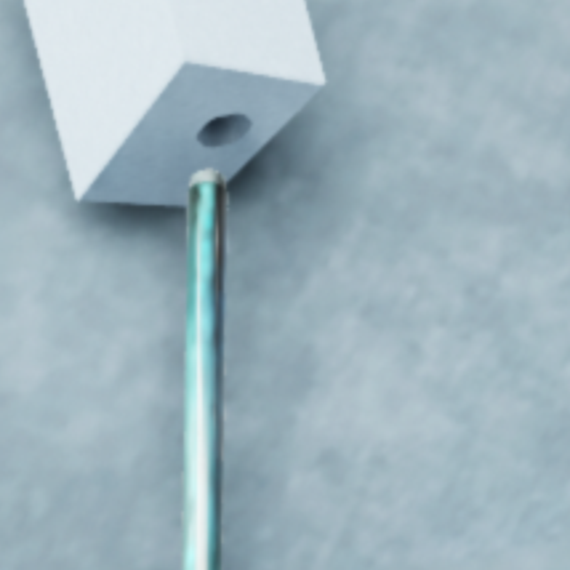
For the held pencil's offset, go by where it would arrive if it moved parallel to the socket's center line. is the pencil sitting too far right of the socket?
no

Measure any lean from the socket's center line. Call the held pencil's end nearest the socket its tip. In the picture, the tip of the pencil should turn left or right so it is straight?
left

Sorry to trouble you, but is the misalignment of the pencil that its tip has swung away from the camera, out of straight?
Yes

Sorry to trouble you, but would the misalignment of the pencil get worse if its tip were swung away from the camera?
Yes

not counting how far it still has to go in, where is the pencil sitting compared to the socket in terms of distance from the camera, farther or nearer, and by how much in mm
nearer, 3 mm

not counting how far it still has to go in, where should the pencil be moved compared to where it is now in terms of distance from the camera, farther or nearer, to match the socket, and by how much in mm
farther, 3 mm
